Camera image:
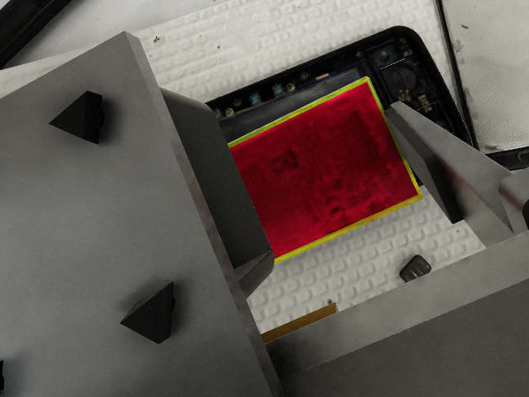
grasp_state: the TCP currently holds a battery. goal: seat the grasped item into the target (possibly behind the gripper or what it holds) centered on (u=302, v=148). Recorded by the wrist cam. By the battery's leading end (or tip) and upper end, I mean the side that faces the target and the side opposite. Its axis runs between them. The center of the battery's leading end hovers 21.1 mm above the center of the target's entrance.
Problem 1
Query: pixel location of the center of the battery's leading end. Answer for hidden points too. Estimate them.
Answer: [299, 181]

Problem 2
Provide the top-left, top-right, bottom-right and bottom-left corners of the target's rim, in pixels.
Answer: [119, 139], [412, 20], [480, 156], [177, 294]

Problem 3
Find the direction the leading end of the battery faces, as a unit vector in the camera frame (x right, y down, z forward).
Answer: [-0.01, -0.26, 0.97]

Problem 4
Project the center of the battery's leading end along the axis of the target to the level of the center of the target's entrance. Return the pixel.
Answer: [299, 182]

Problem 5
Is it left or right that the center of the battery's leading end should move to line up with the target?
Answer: Right

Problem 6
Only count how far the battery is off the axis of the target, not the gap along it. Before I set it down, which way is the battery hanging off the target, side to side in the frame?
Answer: Left

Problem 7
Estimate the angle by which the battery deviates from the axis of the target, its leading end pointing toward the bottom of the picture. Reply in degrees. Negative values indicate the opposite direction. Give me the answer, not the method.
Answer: -23.8

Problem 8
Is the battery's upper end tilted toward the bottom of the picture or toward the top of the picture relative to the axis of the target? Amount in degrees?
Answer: 23.8° down

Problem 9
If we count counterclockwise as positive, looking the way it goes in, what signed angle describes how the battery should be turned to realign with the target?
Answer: -3.1°

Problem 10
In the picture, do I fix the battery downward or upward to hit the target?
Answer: Fix it upward in the picture.
